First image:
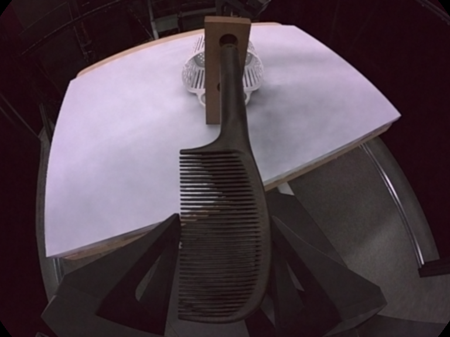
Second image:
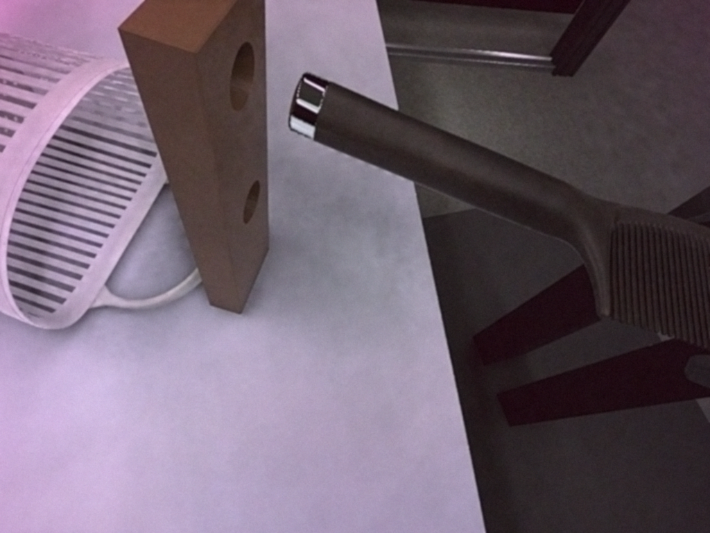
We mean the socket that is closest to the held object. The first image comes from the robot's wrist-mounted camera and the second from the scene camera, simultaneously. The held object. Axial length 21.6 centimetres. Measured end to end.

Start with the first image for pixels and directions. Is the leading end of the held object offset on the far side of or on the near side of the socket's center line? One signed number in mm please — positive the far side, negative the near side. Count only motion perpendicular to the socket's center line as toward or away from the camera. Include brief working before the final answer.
The first image: leading end at (229, 50), socket at (228, 42)
The second image: leading end at (295, 100), socket at (242, 77)
Let g be the gap along the axis, d the offset away from the first image's camera, and s the offset to the right in the first image
s ≈ -0.4 mm
In the first image it looks 9.1 mm out along the axis: 0.41 g + 0.91 d = 9.1
In the second image it looks 16.9 mm out along the axis: 0.95 g + 0.25 d + 0.21 s = 16.9
Solving: g = 17.3 mm, d = 2.2 mm
Final answer: +2.2
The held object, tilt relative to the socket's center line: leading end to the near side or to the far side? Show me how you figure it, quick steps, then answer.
Leading end at (229, 50)
50 mm back along its center line: (231, 82)
If it were straight, that would be at (232, 78)
The difference has a component of 3.7 px to the far side
At about 0.99 px/mm, that's 3.7 / 0.99 = 3.7 mm
Its rear end leans asin(3.7 / 50) = 4° that way, so its leading end points to the near side
Final answer: near side
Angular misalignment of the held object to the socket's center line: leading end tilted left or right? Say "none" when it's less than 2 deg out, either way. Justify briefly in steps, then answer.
Leading end at (229, 50)
50 mm back along its center line: (231, 82)
If it were straight, that would be at (232, 78)
The difference has a component of 0.8 px left
At about 1.27 px/mm, that's 0.8 / 1.27 = 0.6 mm
Its rear end leans asin(0.6 / 50) = 1° that way, so its leading end points right
Final answer: none
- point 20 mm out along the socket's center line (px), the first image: (229, 50)
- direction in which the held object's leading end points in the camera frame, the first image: [-0.03, -0.92, 0.39]
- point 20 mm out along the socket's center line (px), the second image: (304, 97)
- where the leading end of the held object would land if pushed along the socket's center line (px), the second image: (243, 84)
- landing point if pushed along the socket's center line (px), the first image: (228, 44)
